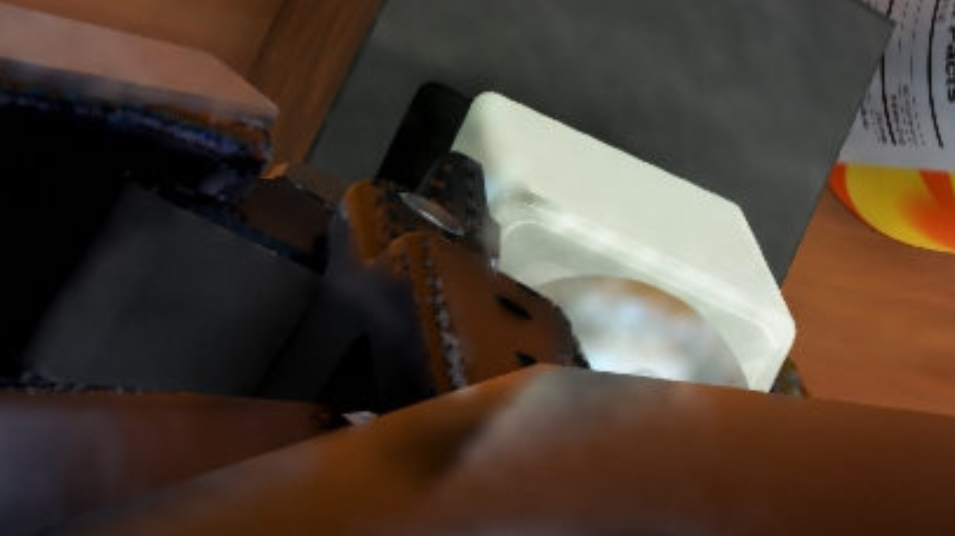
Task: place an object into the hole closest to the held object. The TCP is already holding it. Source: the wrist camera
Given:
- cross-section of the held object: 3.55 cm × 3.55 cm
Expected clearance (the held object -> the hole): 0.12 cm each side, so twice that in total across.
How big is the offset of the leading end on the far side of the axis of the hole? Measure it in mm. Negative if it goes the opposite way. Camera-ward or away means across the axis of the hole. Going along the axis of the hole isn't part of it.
4.1
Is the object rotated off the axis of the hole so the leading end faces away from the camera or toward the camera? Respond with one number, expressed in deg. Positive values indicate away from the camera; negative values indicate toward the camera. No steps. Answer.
19
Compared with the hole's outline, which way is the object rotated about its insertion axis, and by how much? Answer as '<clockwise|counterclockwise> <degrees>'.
counterclockwise 3
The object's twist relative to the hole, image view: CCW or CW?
CCW
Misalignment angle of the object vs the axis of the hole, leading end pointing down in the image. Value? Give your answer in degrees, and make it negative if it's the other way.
-10
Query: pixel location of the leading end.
(551,280)
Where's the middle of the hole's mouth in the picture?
(487,279)
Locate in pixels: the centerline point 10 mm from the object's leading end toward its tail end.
(556,296)
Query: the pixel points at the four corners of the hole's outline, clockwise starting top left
(424,73), (670,207), (548,476), (287,358)
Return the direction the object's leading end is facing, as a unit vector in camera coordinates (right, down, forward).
[-0.04, -0.11, 0.99]
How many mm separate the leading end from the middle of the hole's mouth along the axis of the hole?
9.7 mm
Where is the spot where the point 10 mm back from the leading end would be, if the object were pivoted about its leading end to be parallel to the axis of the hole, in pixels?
(586,290)
